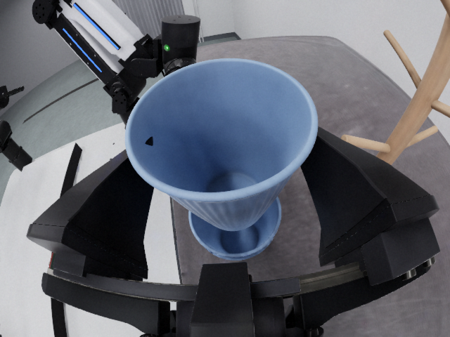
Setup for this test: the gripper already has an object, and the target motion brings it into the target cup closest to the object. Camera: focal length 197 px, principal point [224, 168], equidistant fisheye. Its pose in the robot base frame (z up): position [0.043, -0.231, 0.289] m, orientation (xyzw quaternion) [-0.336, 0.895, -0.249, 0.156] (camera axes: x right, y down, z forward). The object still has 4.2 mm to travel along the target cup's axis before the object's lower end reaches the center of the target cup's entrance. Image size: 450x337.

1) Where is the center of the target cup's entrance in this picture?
[234, 210]
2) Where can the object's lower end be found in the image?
[233, 200]
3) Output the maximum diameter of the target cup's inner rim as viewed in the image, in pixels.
87 px
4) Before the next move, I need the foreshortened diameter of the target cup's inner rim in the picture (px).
80 px
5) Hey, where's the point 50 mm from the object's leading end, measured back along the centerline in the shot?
[228, 172]
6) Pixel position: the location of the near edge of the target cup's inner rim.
[242, 253]
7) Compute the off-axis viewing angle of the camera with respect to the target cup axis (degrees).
22°
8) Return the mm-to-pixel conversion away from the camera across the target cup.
1.1
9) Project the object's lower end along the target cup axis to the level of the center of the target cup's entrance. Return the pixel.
[233, 202]
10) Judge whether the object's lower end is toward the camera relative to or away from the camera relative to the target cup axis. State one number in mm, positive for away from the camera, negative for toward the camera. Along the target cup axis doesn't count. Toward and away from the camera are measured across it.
7.6
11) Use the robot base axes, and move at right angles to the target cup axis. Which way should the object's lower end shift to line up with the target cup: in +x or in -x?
-x
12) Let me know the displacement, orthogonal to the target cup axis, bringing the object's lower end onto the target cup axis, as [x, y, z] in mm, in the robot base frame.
[-5.7, 5.1, 0.0]
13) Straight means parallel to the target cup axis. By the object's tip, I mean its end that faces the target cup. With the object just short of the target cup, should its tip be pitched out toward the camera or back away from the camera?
Out toward the camera
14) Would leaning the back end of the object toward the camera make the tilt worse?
Yes
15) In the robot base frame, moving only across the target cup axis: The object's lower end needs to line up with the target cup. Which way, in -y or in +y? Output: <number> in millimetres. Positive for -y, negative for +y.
-5.1
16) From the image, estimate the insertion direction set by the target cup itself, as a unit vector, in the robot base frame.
[0.00, 0.00, -1.00]
